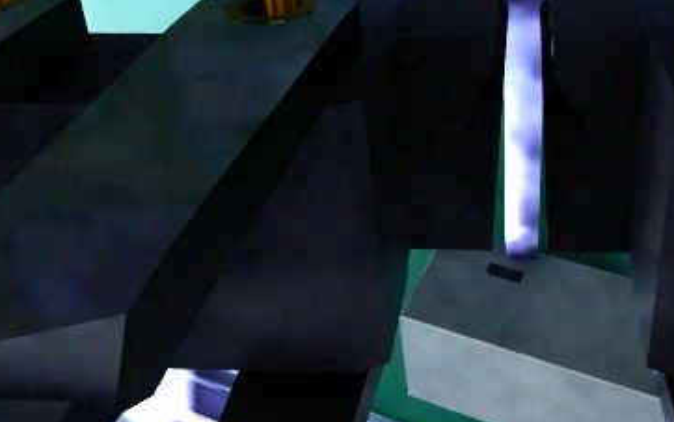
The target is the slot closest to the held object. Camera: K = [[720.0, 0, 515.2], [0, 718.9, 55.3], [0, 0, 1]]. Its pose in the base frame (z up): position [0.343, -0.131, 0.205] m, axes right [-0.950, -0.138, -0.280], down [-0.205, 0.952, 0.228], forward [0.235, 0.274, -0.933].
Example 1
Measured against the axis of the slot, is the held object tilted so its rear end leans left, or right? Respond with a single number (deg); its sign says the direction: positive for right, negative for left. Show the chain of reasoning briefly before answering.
Leading end at (521, 256)
50 mm back along its center line: (524, 66)
If it were straight, that would be at (531, 67)
The difference has a component of 7.1 px left
At about 5.95 px/mm, that's 7.1 / 5.95 = 1.2 mm
Its rear end leans asin(1.2 / 50) = 1° that way, so its leading end points right
So: -1

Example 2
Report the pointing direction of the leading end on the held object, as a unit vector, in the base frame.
[-0.02, 0.93, -0.37]

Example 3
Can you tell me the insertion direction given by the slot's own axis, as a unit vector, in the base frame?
[0.00, 0.93, -0.37]

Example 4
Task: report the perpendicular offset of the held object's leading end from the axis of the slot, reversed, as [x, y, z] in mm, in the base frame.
[2.1, 1.7, 4.3]

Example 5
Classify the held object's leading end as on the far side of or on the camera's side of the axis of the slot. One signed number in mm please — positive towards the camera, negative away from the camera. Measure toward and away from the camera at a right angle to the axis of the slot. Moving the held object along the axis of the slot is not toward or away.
-3.8

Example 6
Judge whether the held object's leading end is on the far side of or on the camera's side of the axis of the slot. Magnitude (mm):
3.8 mm to the far side

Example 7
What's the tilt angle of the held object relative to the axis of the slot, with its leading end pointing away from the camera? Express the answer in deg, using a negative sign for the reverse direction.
0

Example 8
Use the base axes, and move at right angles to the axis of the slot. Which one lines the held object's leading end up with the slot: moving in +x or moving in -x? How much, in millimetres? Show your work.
Move right ≈ -3.4 mm, along [-0.96, -0.10, -0.26]
Move away from the camera ≈ -3.8 mm, along [0.28, -0.35, -0.89]
x: -3.4 × -0.96 + -3.8 × 0.28 = 2.2 mm
So: 2.2 mm +x

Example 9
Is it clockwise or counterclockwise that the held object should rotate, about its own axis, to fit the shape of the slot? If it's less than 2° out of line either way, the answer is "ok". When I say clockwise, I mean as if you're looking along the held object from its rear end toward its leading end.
Clockwise

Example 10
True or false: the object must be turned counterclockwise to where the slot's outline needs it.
False
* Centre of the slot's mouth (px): (505, 272)
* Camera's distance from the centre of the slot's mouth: 15.5 cm
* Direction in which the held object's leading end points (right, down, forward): [0.00, 0.80, 0.59]

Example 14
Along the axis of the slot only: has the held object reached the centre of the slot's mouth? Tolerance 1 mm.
Yes
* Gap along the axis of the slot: 0.6 mm
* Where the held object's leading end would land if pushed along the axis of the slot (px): (521, 258)
